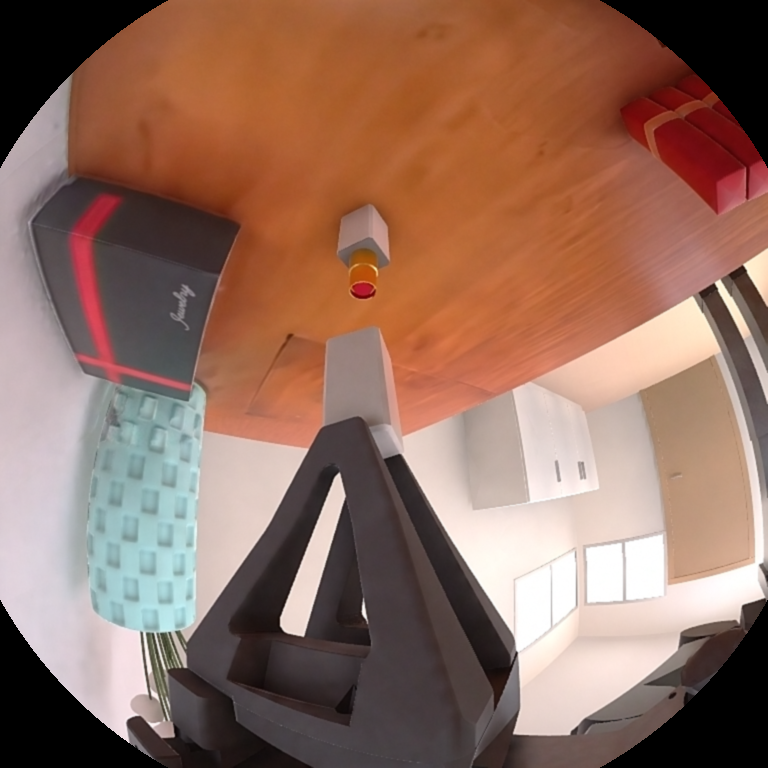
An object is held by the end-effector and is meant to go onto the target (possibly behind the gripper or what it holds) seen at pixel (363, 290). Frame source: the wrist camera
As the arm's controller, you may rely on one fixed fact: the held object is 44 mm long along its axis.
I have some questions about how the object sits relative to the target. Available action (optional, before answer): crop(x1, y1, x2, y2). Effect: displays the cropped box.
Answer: crop(210, 220, 460, 470)
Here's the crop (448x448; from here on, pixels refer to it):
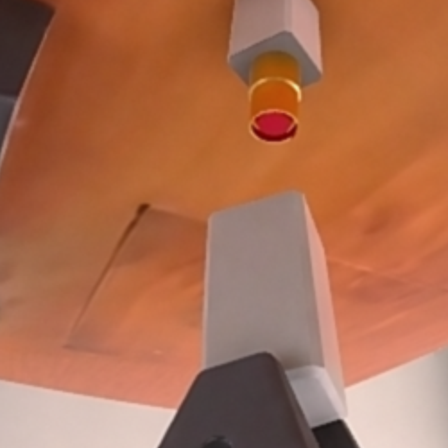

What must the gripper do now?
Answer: Tilt the object's back end 3° left and 15° to the far side, pivoting on its leading end. Shift the object 1 mm right and 3 mm to the far side. Then slide it straight on.

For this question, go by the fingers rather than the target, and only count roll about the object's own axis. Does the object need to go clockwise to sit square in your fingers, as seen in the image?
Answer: No

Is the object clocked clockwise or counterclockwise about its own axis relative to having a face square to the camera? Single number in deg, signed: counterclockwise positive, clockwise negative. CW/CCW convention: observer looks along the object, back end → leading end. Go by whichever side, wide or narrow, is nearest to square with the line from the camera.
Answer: 16
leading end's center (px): (268, 235)
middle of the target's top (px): (274, 127)
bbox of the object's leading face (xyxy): [205, 187, 325, 277]
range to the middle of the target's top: 14.6 cm
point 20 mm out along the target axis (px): (273, 187)
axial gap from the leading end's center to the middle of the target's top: 36 mm
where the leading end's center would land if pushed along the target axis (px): (270, 119)
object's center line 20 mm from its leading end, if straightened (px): (267, 318)
